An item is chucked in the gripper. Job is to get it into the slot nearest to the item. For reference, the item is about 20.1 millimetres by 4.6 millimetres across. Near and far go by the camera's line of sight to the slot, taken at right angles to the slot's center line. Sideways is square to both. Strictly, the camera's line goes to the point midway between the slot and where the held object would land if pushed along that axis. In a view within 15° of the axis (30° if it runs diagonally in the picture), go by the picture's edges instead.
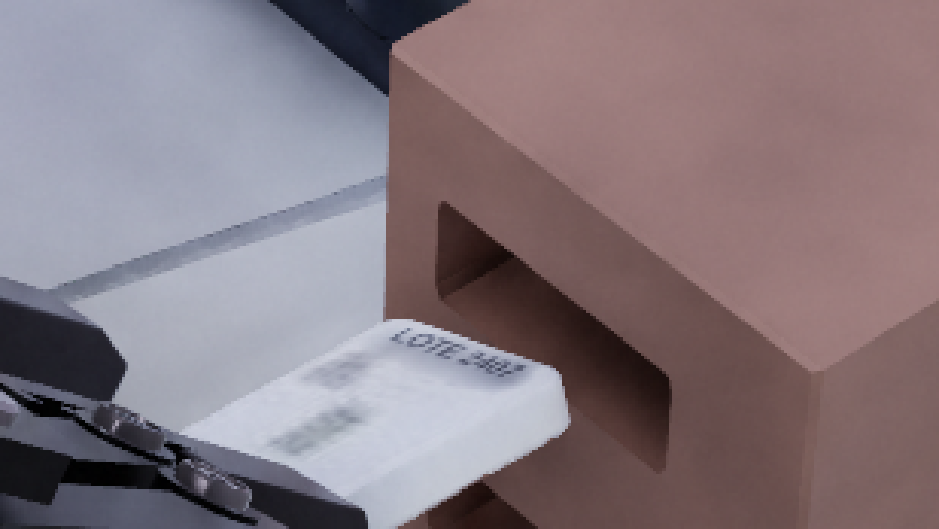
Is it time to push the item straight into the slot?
Not yet. Turn the item 22 degrees clockwise, as seen from its back end. Then guide it straight in.
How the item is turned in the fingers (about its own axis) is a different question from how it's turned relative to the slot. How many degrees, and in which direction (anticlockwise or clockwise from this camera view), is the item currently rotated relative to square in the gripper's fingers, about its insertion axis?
15°, anticlockwise
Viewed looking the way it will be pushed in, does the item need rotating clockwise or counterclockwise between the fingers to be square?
clockwise
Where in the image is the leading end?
[487, 367]
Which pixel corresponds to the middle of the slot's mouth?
[550, 335]
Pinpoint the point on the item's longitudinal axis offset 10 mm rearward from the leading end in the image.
[384, 424]
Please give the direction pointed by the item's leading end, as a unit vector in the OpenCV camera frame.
[0.76, -0.37, 0.53]
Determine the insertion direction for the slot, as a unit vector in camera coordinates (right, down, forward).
[0.76, -0.40, 0.51]
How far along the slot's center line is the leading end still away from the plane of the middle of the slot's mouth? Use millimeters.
5.8 mm
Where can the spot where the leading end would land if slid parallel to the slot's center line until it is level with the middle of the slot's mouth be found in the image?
[546, 333]
